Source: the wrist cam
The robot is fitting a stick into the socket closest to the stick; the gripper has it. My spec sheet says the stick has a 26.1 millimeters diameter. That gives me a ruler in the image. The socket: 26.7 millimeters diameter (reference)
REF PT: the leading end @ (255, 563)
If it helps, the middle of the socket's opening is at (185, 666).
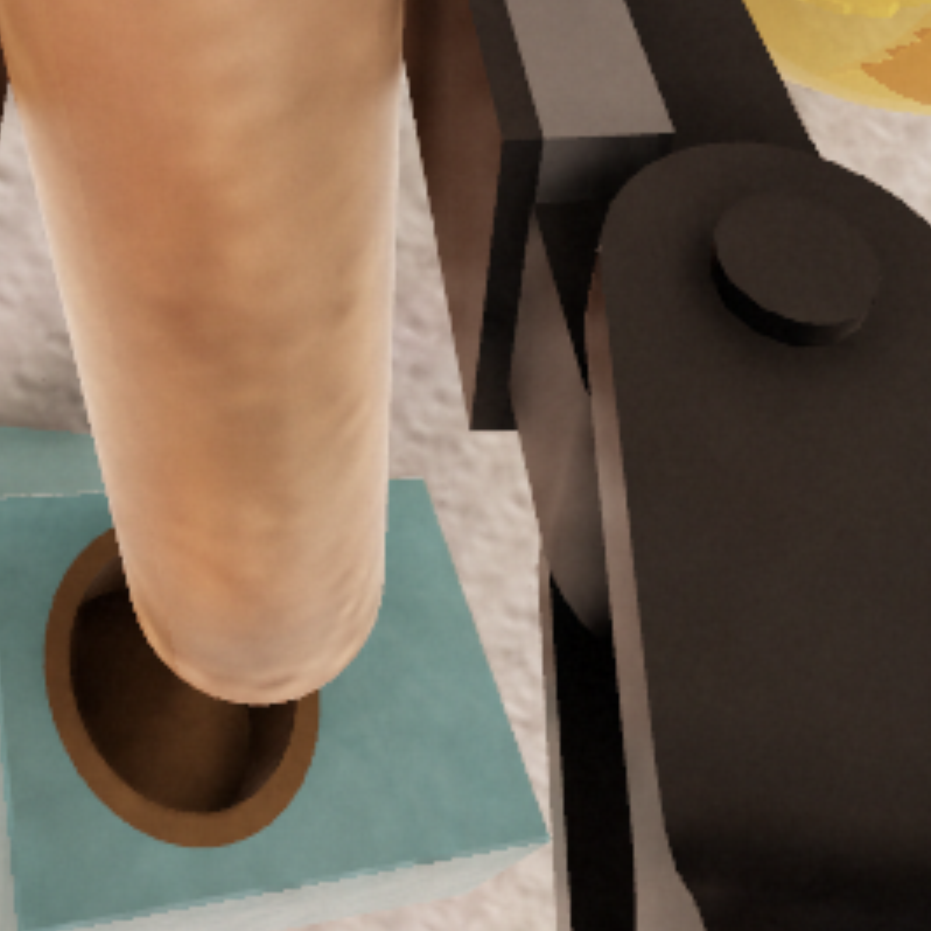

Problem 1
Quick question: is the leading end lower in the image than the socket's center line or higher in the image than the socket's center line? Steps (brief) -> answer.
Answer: Leading end at (255, 563), socket at (185, 666)
Gap along the axis ≈ 19.7 mm
Pushed straight in, it lands at (186, 641)
Its miss has a component of 25.4 px up in the image
Scale that way ≈ 9.91 px/mm
Offset = 25.4 / 9.91 = 2.6 mm
Final answer: Higher
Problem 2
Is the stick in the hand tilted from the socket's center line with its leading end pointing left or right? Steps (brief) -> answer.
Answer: Leading end at (255, 563)
50 mm back along its center line: (226, 277)
If it were straight, that would be at (495, 292)
The difference has a component of 249.3 px left
At about 11.5 px/mm, that's 249.3 / 11.5 = 21.7 mm
Its back end leans asin(21.7 / 50) = 26° that way, so its leading end points right
Final answer: Right
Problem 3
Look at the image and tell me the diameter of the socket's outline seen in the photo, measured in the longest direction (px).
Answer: 278
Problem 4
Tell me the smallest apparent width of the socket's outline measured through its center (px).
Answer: 220
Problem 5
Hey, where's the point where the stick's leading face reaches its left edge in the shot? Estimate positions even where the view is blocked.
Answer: (129, 568)
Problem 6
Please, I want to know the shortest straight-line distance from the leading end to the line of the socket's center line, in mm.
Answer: 2.6
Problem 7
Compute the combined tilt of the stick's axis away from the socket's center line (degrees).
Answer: 26
